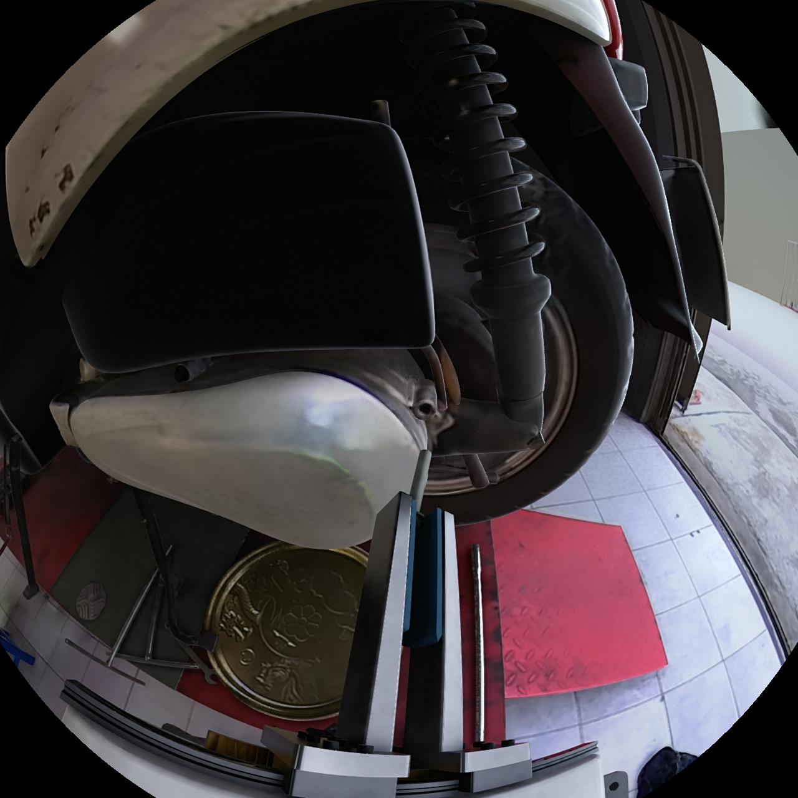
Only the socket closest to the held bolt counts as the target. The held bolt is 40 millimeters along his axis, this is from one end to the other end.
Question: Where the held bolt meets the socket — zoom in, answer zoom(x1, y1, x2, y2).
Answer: zoom(330, 370, 490, 530)
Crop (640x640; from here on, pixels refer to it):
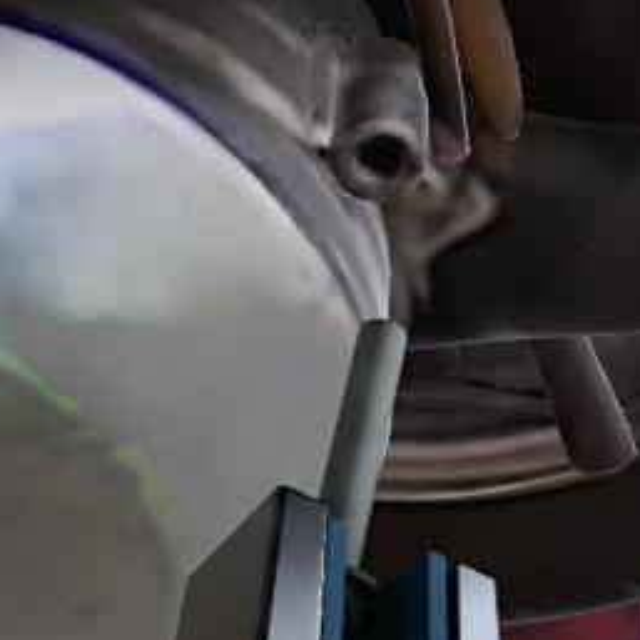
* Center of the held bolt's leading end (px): [383, 330]
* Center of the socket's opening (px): [377, 162]
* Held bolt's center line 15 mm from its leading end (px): [360, 434]
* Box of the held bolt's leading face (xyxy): [358, 315, 407, 345]
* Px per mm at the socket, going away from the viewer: 5.7
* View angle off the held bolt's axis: 55°
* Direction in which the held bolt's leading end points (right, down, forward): [0.22, -0.69, 0.69]
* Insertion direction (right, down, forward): [0.10, -0.51, 0.85]
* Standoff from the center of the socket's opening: 40.8 mm
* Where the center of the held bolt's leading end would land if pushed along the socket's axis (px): [393, 149]
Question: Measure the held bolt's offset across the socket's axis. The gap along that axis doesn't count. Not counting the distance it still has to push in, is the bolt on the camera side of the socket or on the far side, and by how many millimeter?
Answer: On the camera side, 2.4 mm.
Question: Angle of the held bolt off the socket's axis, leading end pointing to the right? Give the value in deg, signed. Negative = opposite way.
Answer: +7
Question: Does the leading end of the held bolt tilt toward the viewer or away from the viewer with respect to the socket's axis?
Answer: Toward
